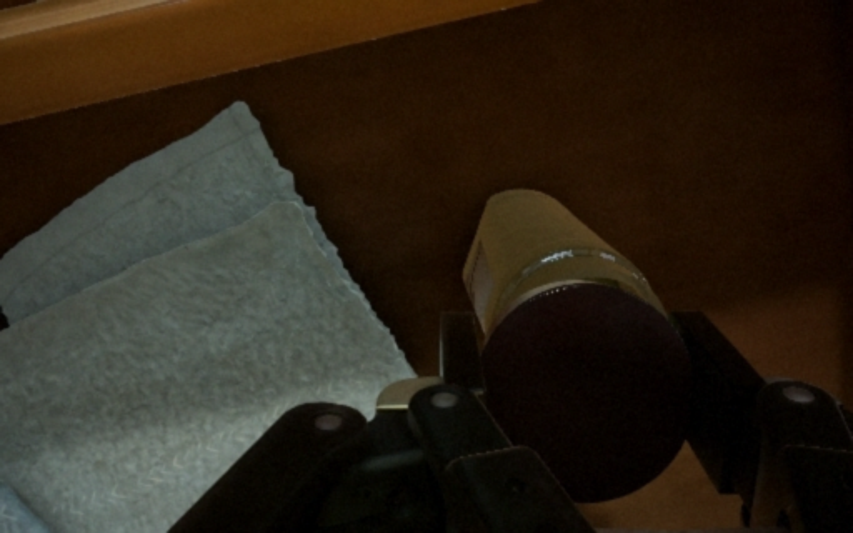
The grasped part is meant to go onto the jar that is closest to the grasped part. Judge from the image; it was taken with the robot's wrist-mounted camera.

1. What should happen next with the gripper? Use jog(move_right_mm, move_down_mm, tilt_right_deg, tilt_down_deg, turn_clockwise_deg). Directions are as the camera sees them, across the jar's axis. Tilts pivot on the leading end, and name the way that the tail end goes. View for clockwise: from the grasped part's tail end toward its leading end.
jog(6.7, -2.5, 4, 15, 0)
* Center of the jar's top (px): (589, 348)
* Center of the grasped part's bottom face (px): (574, 383)
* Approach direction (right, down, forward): [-0.07, -0.28, 0.96]
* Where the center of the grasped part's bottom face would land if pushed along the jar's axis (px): (559, 359)
